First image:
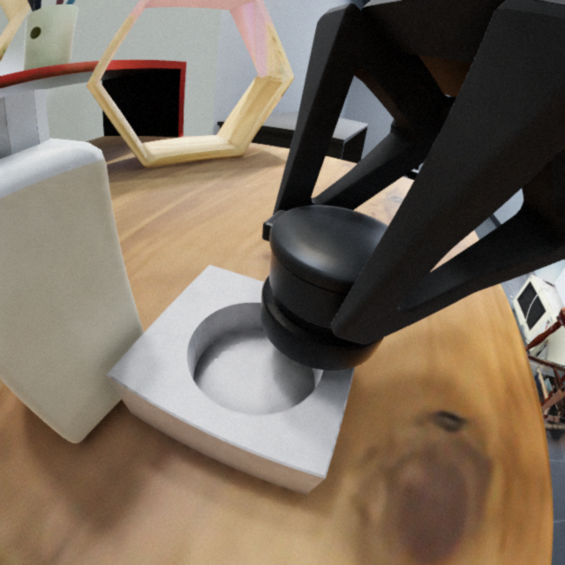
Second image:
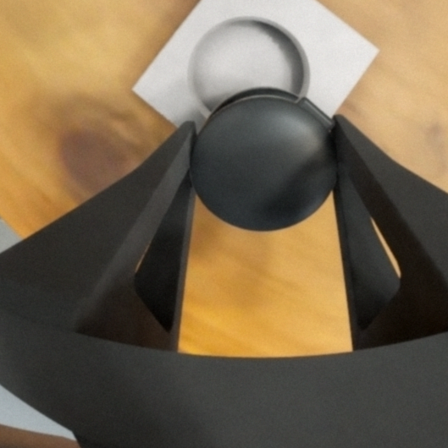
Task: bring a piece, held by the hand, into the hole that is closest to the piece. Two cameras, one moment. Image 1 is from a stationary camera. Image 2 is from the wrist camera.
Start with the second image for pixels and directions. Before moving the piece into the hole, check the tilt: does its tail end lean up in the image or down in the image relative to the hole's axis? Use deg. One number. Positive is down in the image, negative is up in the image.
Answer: 0
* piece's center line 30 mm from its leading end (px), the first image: [341, 247]

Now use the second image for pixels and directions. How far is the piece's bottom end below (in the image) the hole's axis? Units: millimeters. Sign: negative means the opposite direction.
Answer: 25

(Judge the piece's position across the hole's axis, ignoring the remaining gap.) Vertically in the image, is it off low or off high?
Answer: Low
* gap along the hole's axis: 4 mm
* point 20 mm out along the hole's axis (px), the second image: [249, 79]
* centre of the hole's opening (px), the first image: [256, 350]
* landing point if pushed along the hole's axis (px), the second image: [263, 141]
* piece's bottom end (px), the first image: [322, 319]
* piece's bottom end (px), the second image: [263, 144]
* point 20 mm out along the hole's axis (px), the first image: [259, 306]
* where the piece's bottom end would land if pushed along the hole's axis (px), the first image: [320, 326]
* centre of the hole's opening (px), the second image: [248, 76]
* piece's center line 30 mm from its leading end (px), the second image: [268, 167]
